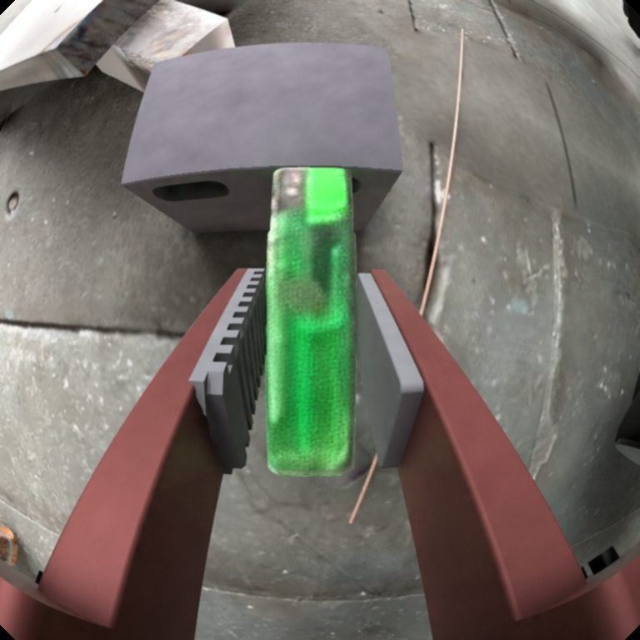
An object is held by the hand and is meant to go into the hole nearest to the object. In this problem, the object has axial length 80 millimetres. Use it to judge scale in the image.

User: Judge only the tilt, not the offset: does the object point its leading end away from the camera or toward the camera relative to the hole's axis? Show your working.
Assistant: Leading end at (312, 176)
50 mm back along its center line: (310, 359)
If it were straight, that would be at (311, 358)
The difference has a component of 1.9 px toward the camera
At about 0.6 px/mm, that's 1.9 / 0.6 = 3.2 mm
Its tail end leans asin(3.2 / 50) = 4° that way, so its leading end points away from the camera
So: away

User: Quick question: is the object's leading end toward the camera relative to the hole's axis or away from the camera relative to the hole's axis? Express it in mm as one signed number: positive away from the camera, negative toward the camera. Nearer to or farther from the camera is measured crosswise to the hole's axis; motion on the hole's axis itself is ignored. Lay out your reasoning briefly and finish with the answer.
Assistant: Leading end at (312, 176), hole at (319, 185)
Gap along the axis ≈ 1.5 mm
Pushed straight in, it lands at (312, 172)
Its miss has a component of 13.6 px toward the camera
Scale that way ≈ 1.38 px/mm
Offset = 13.6 / 1.38 = 9.9 mm
So: -9.9
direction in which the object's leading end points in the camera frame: [0.00, -1.00, 0.04]
